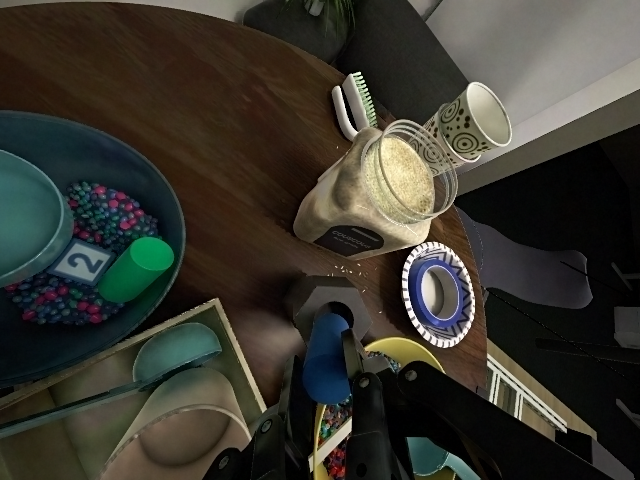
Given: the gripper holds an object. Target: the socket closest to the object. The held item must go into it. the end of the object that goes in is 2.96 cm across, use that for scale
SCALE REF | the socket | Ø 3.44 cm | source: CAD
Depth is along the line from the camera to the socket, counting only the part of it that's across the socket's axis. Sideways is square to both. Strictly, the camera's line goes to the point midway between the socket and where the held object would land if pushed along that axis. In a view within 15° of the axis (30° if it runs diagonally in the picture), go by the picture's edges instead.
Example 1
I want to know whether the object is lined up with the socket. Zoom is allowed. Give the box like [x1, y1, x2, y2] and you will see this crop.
[260, 280, 380, 400]
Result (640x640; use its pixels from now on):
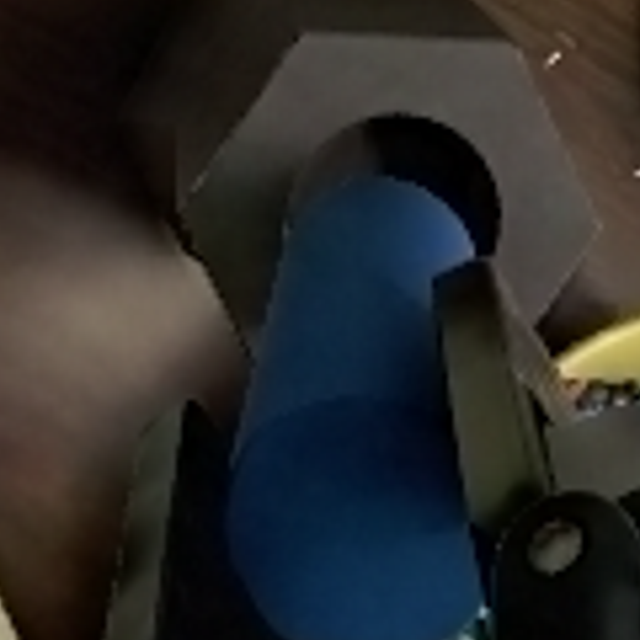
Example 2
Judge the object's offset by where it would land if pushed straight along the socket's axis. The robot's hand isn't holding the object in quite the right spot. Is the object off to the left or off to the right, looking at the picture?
It's off to the left.
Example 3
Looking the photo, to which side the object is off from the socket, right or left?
Left
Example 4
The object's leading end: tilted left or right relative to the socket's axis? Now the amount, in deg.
10.4 degrees right
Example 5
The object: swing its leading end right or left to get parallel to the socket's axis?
left
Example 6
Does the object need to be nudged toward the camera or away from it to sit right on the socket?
Toward it
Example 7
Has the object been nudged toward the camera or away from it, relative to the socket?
Away from it
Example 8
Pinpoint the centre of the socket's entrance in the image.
(393, 221)
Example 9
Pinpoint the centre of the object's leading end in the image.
(378, 270)
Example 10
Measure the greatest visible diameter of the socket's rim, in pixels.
221
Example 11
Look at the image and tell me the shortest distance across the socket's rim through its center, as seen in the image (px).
209
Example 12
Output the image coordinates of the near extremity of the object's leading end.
(345, 179)
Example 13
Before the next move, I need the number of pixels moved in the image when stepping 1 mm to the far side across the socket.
6.1
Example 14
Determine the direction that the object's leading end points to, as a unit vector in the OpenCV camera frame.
[0.08, -0.06, 0.99]
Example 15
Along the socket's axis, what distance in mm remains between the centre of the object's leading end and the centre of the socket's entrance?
7.4 mm
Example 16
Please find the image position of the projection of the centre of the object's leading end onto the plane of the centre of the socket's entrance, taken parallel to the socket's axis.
(371, 249)
